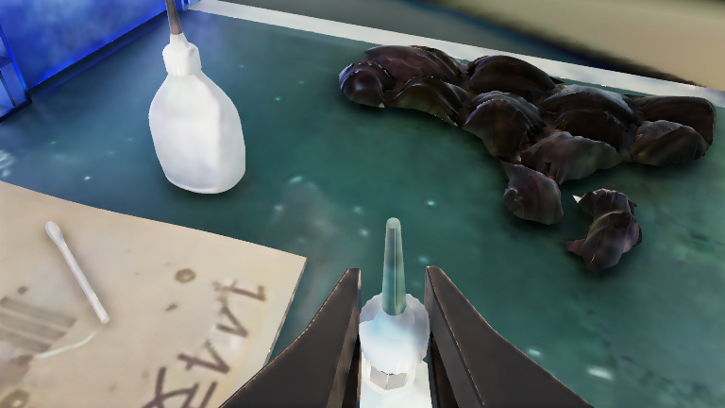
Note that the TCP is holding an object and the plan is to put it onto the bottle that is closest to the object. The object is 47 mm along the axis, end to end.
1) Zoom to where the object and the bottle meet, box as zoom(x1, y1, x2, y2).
zoom(230, 148, 490, 408)
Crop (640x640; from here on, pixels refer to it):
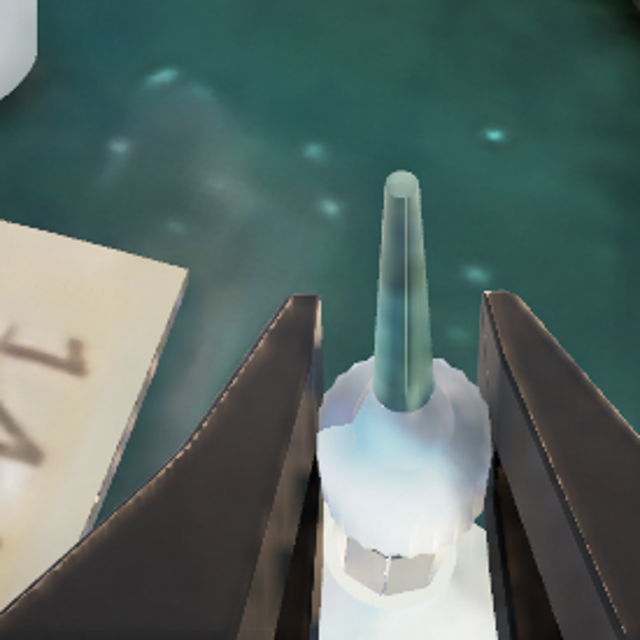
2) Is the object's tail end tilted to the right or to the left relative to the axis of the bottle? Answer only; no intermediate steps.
left
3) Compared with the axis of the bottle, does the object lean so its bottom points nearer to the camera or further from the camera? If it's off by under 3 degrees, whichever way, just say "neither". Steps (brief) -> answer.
If it were straight, the object would be seen about 32° from end-on
It's seen about 23° from end-on
Its tail end leans 32 - 23 = 9° nearer to the camera, so its bottom points further from the camera
Answer: further
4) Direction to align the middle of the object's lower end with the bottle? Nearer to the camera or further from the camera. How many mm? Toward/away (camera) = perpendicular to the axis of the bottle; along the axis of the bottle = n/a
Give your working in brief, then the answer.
Bottom at (403, 474), bottle at (397, 504)
Gap along the axis ≈ 9.6 mm
Pushed straight on, it lands at (394, 525)
Its miss has a component of 21.7 px nearer to the camera
Scale that way ≈ 8.86 px/mm
Offset = 21.7 / 8.86 = 2.4 mm
Answer: further, 2.4 mm
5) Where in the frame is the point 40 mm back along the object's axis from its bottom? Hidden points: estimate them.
(401, 240)
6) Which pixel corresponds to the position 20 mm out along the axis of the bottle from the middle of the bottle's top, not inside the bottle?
(417, 389)
